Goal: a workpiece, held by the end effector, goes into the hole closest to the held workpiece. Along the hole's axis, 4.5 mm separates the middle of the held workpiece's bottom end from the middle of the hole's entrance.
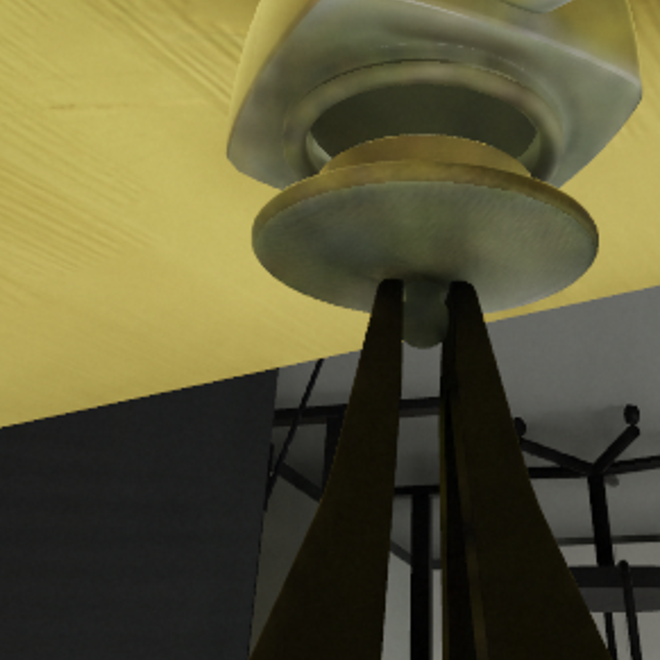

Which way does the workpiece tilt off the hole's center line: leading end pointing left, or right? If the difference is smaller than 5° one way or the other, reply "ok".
ok

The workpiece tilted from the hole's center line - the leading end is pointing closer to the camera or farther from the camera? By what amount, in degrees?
4° closer

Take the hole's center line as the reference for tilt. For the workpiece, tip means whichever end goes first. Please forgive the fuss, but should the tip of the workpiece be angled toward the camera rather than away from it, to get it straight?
No

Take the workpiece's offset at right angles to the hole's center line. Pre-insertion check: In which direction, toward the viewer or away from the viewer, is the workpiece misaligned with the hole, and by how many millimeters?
Away from the viewer, 1.7 mm

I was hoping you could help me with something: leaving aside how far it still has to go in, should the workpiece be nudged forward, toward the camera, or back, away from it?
forward

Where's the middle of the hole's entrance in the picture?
(422, 160)

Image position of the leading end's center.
(424, 188)

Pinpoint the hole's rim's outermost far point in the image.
(422, 220)

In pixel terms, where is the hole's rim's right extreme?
(543, 160)

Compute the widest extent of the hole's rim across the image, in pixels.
240

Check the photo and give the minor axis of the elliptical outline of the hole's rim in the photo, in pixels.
134

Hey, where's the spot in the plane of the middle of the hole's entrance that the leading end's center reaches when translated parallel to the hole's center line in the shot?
(424, 166)
